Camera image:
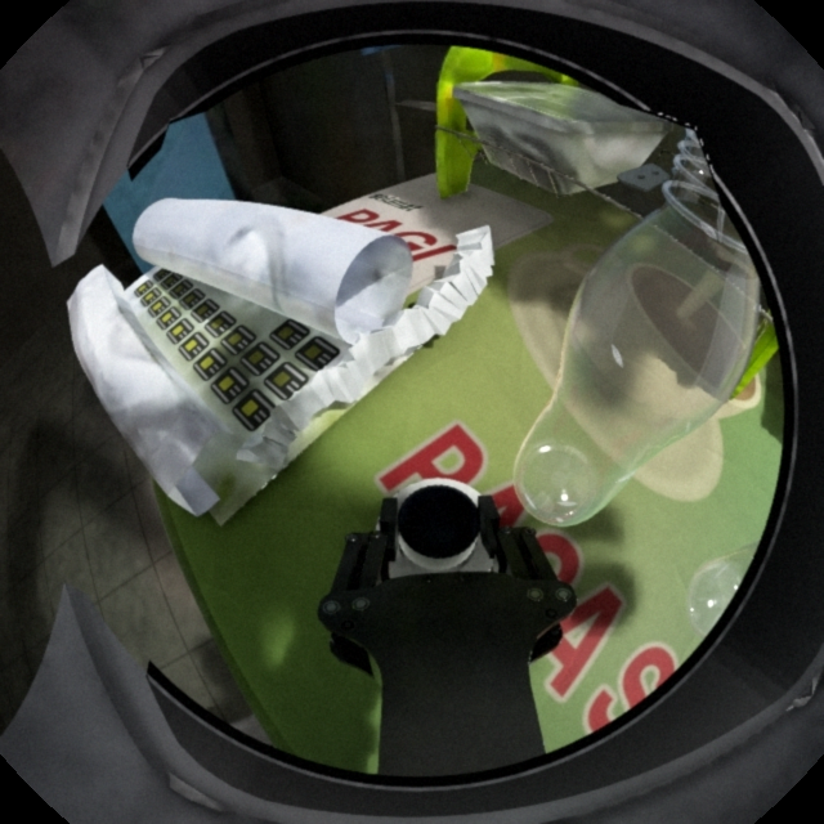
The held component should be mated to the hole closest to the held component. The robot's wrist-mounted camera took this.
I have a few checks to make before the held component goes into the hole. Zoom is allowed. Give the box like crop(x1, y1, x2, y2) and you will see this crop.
crop(400, 490, 540, 630)
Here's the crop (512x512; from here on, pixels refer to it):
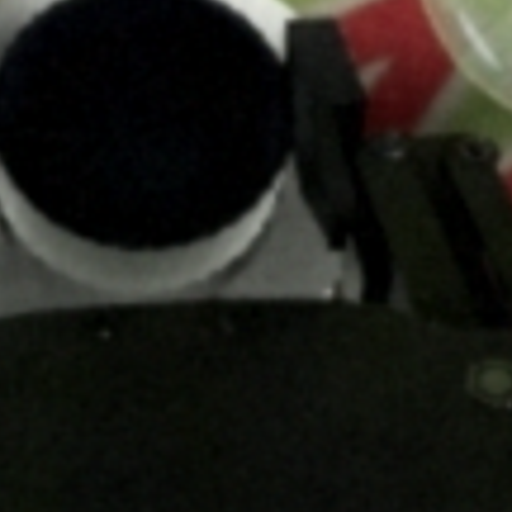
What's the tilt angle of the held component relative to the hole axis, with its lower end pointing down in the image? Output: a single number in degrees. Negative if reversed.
11
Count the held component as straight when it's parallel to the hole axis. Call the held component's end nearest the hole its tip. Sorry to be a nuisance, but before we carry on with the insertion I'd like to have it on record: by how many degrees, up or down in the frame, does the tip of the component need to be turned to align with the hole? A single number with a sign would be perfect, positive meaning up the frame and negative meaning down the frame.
+11°
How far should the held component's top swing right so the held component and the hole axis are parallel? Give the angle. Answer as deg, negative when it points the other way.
-3
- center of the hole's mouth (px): (136, 167)
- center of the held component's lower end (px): (135, 164)
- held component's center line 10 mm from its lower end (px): (139, 135)
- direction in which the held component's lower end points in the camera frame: [0.01, 0.68, 0.74]
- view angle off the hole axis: 12 deg
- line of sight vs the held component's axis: 24 deg
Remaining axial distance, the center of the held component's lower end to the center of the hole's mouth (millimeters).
Can't tell exactly from nearly end-on: probably 1 to 22 mm. A look from the side would settle it.
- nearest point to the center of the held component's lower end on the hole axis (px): (137, 158)
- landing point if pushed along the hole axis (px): (135, 172)
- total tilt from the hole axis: 11 deg
